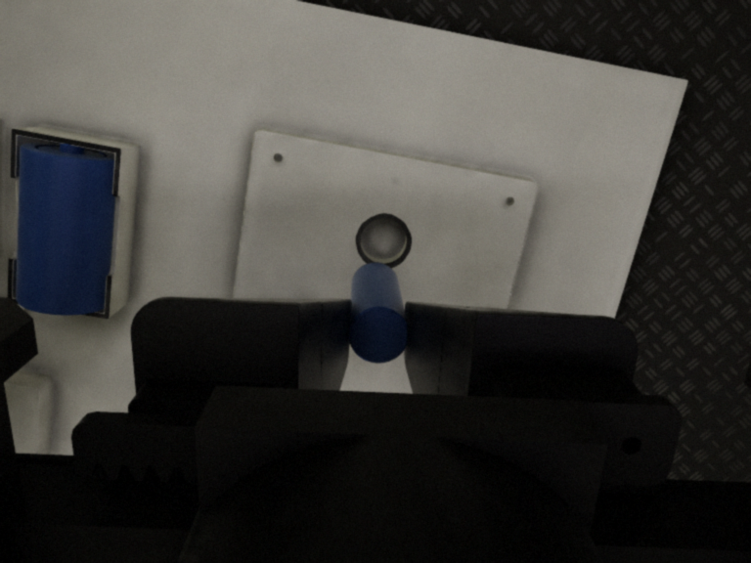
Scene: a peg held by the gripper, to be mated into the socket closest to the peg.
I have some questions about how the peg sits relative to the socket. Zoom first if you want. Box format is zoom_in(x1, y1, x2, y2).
zoom_in(290, 170, 490, 370)
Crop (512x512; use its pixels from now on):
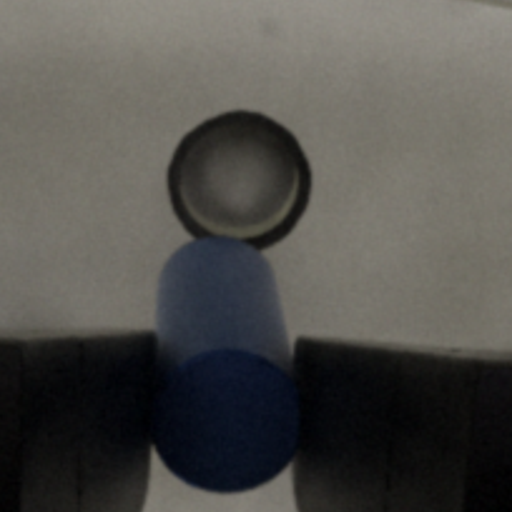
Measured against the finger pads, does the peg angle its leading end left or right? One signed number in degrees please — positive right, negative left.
-1
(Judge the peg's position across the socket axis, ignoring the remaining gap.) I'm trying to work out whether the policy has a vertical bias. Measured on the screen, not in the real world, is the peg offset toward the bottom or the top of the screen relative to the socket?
Bottom
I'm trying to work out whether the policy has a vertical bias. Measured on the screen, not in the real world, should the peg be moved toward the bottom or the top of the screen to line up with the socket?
Top
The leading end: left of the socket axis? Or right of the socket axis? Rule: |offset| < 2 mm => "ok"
Left
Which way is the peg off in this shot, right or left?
It's off to the left.
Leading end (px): (217, 292)
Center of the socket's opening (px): (239, 182)
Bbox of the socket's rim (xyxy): [179, 124, 298, 240]
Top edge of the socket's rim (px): (239, 123)
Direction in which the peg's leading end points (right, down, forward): [-0.02, -0.27, 0.96]
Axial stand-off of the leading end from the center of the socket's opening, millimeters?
Hard to tell when looking along the axis: roughly 25 to 50 mm. A look from the side would help.
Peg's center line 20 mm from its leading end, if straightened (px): (218, 339)
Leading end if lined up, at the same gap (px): (245, 240)
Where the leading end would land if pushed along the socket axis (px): (214, 228)
